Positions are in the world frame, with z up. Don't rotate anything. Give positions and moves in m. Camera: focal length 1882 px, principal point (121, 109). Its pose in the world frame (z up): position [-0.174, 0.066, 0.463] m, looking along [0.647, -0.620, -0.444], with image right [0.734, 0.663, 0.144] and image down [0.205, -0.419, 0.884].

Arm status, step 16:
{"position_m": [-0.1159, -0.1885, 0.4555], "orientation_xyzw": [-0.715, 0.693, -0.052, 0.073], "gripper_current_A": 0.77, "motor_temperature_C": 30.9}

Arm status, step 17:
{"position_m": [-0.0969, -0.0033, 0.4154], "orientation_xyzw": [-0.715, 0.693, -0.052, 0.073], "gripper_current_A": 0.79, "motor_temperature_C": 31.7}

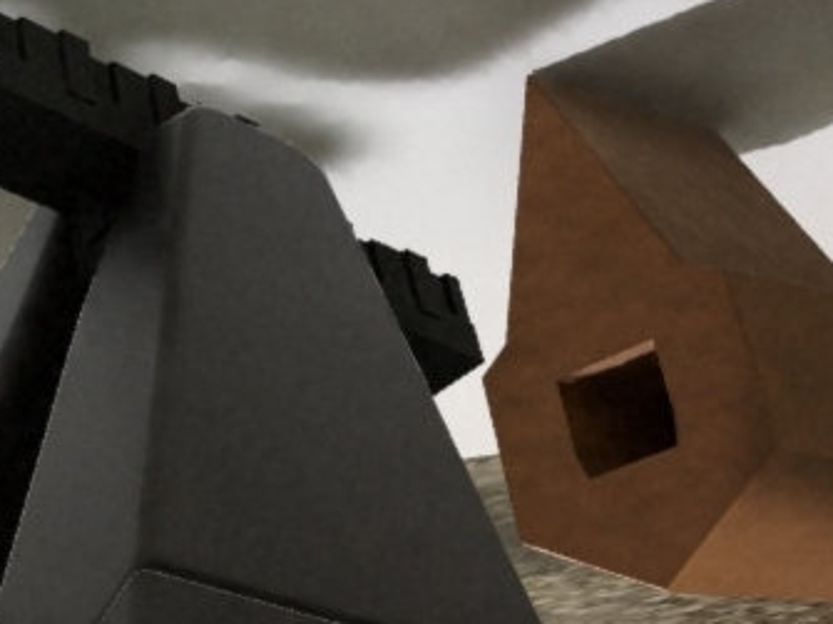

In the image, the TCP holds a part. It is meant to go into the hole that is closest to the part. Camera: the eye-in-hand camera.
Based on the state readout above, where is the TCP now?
[-0.0969, -0.0033, 0.4154]
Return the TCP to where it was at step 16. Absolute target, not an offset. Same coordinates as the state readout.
[-0.1159, -0.1885, 0.4555]
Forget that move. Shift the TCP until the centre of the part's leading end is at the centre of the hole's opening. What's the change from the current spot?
[0.0209, -0.0006, 0.0019]
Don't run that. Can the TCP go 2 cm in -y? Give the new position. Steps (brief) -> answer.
Now at [-0.0969, -0.0033, 0.4154]
Move by [0.0000, -0.0200, 0.0000]
x: -0.0969 + 0.0000 = -0.0969
y: -0.0033 - 0.0200 = -0.0233
z: 0.4154 + 0.0000 = 0.4154
Answer: [-0.0969, -0.0233, 0.4154]
